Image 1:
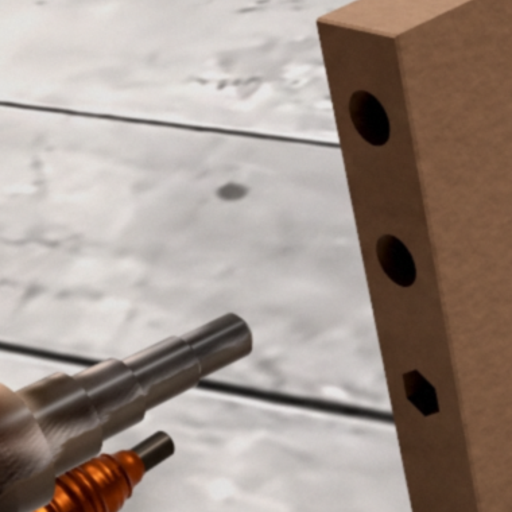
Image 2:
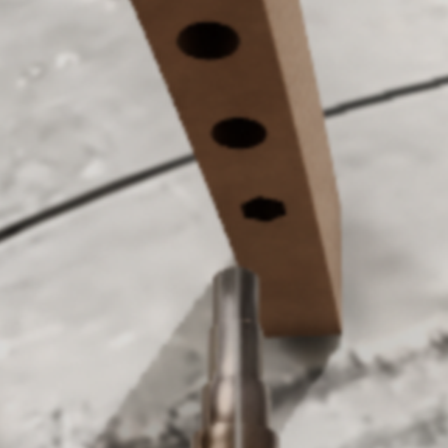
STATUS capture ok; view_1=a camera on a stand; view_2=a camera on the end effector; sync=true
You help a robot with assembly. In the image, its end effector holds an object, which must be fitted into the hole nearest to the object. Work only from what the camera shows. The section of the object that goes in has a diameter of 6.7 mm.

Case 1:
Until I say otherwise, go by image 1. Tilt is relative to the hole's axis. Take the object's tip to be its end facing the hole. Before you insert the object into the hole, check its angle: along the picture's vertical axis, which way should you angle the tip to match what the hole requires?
Up

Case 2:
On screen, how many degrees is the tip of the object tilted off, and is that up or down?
2.8°, down

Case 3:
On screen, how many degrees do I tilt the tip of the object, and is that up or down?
2.8°, up

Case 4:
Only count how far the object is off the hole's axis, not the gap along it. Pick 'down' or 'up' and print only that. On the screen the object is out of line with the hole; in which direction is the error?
up

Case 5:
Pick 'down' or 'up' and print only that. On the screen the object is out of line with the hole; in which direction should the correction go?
down

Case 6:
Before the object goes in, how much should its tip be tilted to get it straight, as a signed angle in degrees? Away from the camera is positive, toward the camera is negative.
-3.7°

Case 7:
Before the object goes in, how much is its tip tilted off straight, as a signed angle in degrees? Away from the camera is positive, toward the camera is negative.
+3.7°

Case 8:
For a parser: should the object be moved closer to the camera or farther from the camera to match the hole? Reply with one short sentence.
It should be moved farther from the camera.

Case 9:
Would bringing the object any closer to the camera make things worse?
Yes
